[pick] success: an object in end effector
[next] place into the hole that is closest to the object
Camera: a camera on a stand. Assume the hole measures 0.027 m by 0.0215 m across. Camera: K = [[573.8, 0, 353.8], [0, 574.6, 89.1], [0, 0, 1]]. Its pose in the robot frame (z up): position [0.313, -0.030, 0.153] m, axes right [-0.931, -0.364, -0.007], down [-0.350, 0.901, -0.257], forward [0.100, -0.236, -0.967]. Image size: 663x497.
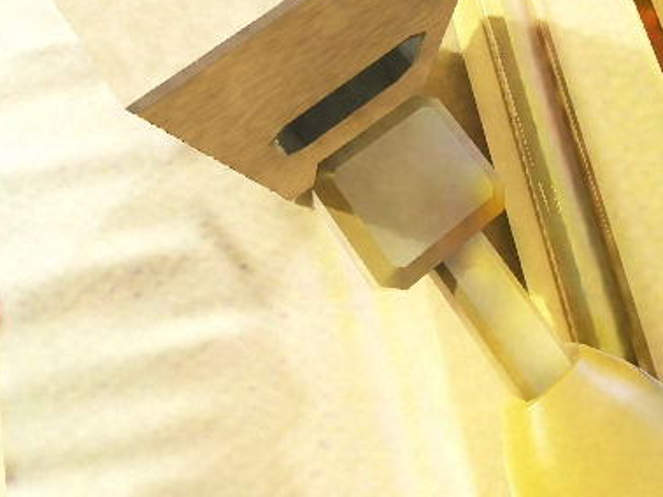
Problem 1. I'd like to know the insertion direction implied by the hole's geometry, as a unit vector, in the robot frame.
[0.85, -0.53, 0.00]

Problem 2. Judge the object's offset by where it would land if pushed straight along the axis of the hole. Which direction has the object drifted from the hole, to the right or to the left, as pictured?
It has drifted to the left.

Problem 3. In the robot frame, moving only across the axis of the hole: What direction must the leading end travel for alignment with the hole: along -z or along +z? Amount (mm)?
8.8 mm +z

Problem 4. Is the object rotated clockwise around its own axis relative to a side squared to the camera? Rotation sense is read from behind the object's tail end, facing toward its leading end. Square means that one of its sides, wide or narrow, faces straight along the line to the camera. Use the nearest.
Yes

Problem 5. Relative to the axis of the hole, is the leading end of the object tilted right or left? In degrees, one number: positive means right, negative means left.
-1

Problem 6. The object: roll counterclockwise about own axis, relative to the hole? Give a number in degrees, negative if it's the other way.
-7

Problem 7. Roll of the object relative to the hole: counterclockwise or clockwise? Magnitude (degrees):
7° clockwise

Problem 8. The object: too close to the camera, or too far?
Too far

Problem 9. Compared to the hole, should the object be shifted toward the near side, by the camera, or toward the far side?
Toward the near side, 8.6 mm.

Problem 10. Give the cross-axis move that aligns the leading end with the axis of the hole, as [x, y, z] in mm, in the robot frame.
[-0.6, -1.0, 8.8]
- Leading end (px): (363, 139)
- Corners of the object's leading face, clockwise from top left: (309, 166), (422, 86), (407, 118), (310, 188)
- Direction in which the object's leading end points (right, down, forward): [-0.60, -0.76, 0.25]
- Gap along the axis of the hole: 5.5 mm
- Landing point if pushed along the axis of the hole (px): (345, 115)
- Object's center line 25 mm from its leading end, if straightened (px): (454, 260)
